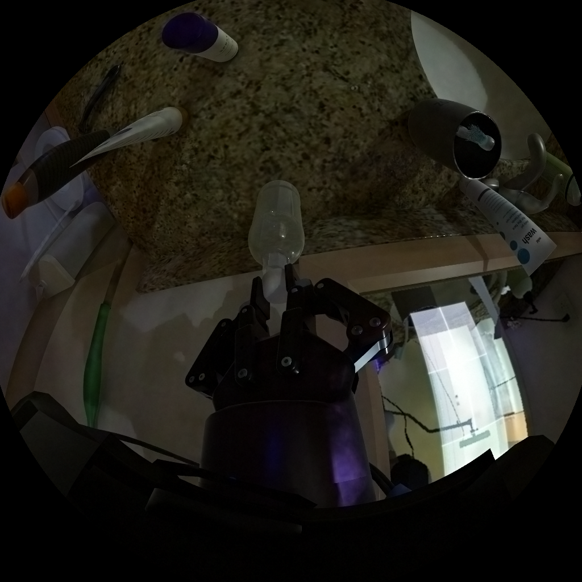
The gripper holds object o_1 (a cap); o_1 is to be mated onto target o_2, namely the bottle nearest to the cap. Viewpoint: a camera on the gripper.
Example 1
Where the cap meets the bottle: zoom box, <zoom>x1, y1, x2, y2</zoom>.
<zoom>230, 240, 330, 340</zoom>
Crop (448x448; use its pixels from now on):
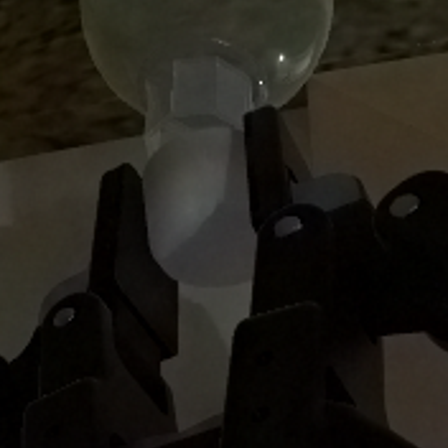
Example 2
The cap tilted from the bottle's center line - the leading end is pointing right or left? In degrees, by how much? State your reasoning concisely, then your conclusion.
Leading end at (211, 175)
10 mm back along its center line: (216, 213)
If it were straight, that would be at (209, 213)
The difference has a component of 6.9 px right
At about 5.12 px/mm, that's 6.9 / 5.12 = 1.3 mm
Its tail end leans asin(1.3 / 10) = 7° that way, so its leading end points left
Final answer: Left, 7°
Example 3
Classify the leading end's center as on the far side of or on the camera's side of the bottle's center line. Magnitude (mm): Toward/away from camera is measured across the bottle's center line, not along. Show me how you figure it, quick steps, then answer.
Leading end at (211, 175), bottle at (199, 148)
Gap along the axis ≈ 2.6 mm
Pushed straight on, it lands at (211, 166)
Its miss has a component of 17.7 px away from the camera
Scale that way ≈ 3.41 px/mm
Offset = 17.7 / 3.41 = 5.2 mm
Final answer: Far side, 5.2 mm
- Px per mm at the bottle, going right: 5.0
